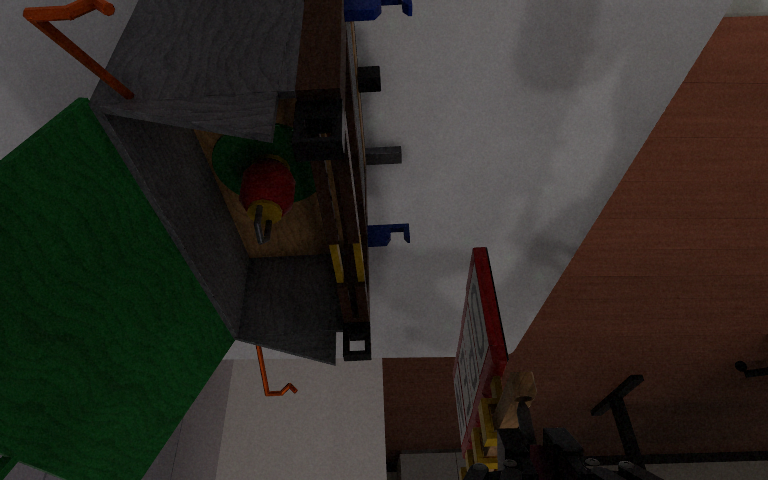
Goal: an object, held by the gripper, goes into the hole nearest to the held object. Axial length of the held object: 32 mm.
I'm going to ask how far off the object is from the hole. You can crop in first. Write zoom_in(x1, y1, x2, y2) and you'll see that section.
zoom_in(470, 370, 580, 480)
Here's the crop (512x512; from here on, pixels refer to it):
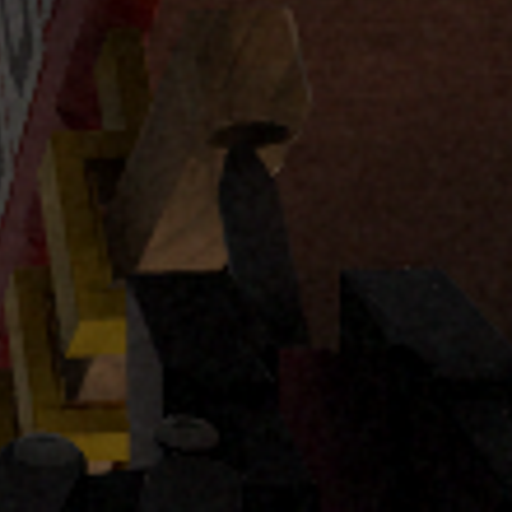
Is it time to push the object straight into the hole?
No. Tilt the object's rear end 5° farther from the camera, pivoting on its leading end. Shift the object 0.0009 m right. Then slide it straight in.
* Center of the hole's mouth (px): (247, 135)
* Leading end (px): (239, 146)
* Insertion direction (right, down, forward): [-0.04, -0.80, 0.60]
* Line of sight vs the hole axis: 72°
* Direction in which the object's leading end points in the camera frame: [0.00, -0.75, 0.67]
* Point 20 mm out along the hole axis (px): (297, 379)
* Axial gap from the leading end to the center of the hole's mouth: 0.0009 m
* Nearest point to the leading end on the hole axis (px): (249, 145)
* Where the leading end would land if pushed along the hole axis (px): (237, 136)
